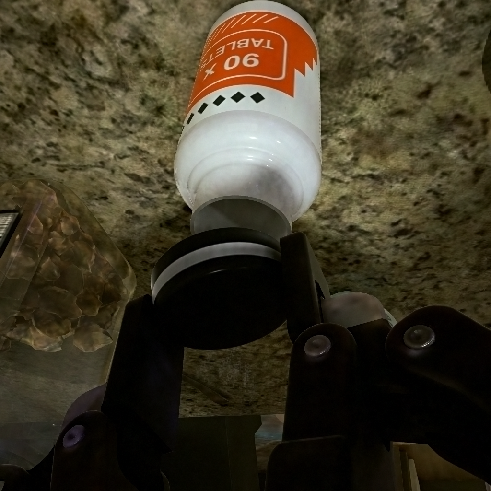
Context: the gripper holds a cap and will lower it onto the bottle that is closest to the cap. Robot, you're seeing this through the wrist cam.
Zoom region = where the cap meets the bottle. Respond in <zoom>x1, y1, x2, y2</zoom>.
<zoom>80, 120, 320, 360</zoom>
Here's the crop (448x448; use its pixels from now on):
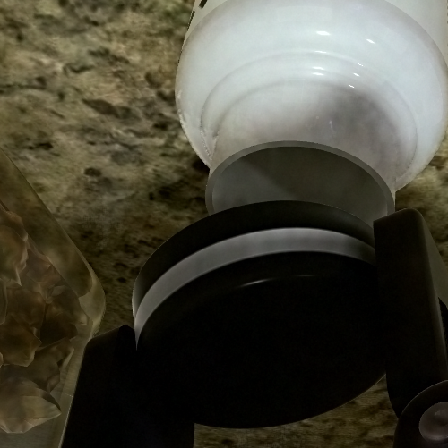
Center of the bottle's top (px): (299, 208)
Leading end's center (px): (262, 287)
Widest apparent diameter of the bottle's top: 191 px
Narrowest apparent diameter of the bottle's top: 123 px
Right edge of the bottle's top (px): (394, 221)
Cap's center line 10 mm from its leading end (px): (273, 339)
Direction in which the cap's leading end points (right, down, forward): [-0.20, -0.75, 0.64]
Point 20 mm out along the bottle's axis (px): (287, 307)

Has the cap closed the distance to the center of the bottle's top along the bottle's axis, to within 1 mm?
No
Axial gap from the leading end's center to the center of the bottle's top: 16 mm
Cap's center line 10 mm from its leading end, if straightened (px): (254, 341)
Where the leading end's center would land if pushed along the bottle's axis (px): (274, 208)

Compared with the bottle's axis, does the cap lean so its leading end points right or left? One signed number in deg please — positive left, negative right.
16

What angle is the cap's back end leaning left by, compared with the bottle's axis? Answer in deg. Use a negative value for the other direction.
-16

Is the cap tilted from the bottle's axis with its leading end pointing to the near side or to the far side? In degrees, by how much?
3° to the far side

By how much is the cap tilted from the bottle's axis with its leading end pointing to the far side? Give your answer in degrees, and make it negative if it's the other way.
3

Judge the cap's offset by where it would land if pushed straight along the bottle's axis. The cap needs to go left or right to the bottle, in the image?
Right

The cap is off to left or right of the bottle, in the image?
Left

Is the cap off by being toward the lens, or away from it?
Away from the lens, 1 mm.
